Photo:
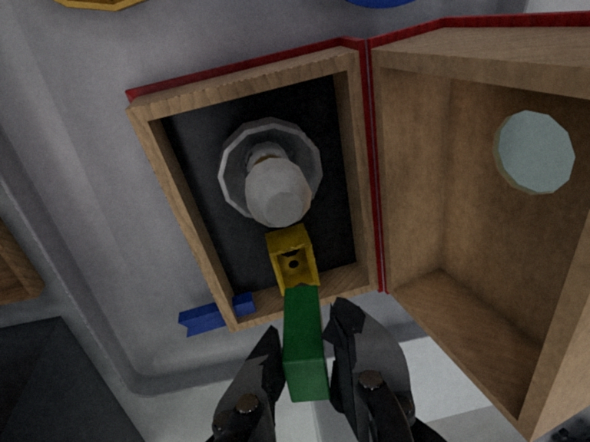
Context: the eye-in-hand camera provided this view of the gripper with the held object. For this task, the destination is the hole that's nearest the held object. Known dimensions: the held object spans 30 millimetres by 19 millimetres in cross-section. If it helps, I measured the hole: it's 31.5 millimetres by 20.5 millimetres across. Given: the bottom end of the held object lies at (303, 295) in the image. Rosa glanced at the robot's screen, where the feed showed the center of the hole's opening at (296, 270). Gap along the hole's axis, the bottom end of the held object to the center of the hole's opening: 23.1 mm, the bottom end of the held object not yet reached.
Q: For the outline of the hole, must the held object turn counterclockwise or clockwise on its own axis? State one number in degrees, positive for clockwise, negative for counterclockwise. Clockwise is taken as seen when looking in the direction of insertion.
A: -4

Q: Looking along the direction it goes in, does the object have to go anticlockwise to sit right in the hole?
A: Yes

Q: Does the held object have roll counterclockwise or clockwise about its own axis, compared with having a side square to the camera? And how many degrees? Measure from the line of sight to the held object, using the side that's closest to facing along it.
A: counterclockwise, 6 deg

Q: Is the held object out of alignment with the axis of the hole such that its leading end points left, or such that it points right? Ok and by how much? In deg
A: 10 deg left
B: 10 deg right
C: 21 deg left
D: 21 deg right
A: B

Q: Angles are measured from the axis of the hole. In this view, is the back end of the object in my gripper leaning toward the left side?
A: Yes

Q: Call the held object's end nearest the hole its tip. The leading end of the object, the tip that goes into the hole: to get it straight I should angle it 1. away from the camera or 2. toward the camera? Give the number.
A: 2

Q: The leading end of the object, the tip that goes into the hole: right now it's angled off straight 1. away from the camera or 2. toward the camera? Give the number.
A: 1

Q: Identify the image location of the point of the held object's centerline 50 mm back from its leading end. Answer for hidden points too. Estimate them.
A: (306, 369)

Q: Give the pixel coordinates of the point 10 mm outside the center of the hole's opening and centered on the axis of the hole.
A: (299, 280)

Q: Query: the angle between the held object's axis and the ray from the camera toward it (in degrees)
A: 42 deg

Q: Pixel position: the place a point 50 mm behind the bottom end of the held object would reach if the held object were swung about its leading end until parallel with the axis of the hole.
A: (326, 370)

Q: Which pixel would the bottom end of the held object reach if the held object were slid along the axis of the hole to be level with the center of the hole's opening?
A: (295, 271)

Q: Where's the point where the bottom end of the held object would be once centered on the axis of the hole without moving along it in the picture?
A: (303, 295)

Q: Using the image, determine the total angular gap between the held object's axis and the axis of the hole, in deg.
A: 11 deg

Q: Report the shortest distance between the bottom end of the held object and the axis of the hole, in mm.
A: 0.6 mm
